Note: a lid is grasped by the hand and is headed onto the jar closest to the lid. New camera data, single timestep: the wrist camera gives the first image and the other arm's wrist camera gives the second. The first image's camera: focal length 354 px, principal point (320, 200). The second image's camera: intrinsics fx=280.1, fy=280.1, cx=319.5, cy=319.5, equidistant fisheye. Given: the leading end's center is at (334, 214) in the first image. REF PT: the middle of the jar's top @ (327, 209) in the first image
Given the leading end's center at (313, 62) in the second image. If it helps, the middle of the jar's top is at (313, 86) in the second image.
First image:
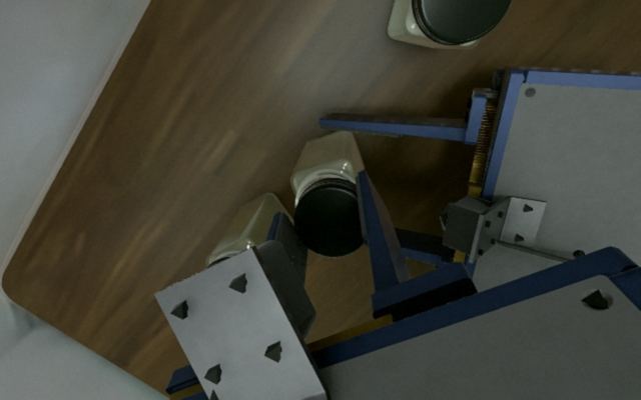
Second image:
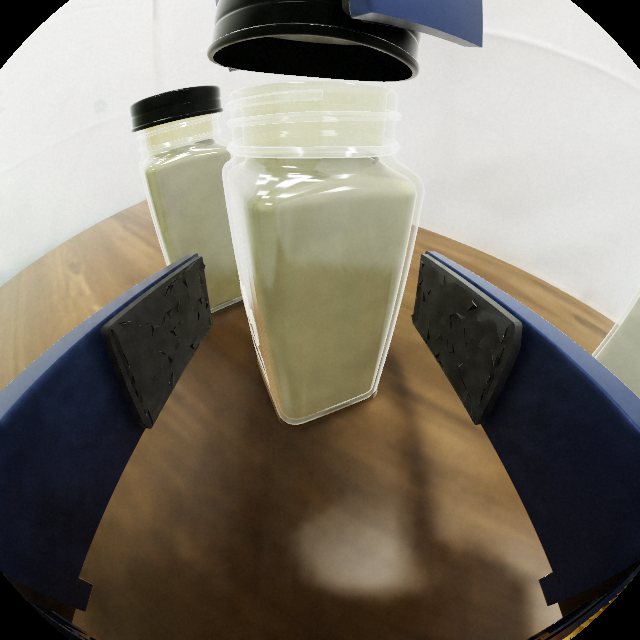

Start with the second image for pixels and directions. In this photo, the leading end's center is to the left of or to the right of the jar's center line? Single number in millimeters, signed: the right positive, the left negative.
-0.2
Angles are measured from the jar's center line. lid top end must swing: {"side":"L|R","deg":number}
{"side":"L","deg":5.7}
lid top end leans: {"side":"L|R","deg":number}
{"side":"R","deg":5.7}
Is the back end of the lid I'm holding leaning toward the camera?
No.
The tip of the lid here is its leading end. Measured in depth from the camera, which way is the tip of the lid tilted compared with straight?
Toward the camera
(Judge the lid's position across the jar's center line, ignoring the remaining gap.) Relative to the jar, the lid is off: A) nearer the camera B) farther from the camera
A
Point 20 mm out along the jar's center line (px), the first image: (325, 226)
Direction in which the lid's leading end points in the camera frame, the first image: [0.14, -0.30, 0.94]
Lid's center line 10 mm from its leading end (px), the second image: (318, 21)
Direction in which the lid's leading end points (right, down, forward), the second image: [-0.11, 0.76, 0.64]
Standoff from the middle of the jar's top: 5.2 mm
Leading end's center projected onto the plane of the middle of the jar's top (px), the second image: (312, 85)
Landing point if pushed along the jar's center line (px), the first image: (334, 210)
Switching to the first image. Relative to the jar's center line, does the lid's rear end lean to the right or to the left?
Left
